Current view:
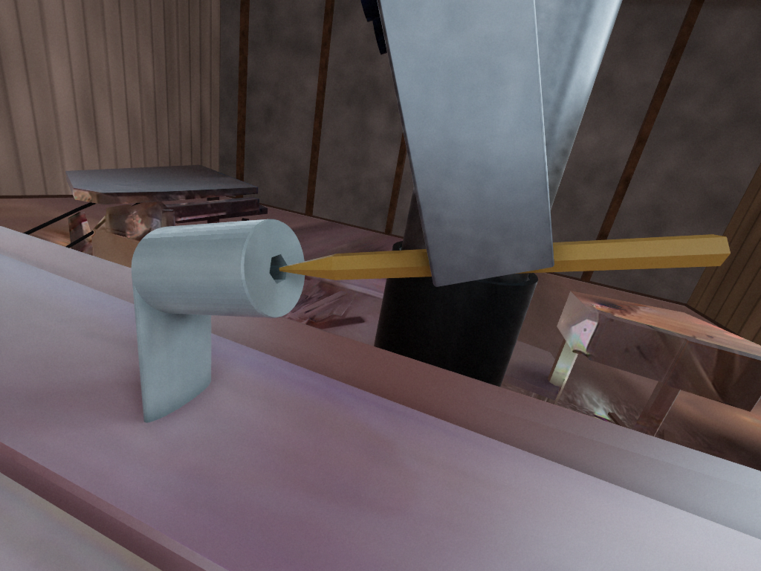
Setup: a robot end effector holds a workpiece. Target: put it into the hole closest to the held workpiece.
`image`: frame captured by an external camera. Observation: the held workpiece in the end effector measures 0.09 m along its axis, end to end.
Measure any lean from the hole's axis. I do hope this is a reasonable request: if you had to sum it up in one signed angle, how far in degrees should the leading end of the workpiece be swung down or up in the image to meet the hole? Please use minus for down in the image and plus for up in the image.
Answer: +1.6°
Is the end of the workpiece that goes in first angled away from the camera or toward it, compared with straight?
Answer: toward
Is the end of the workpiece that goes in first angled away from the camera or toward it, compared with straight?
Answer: toward
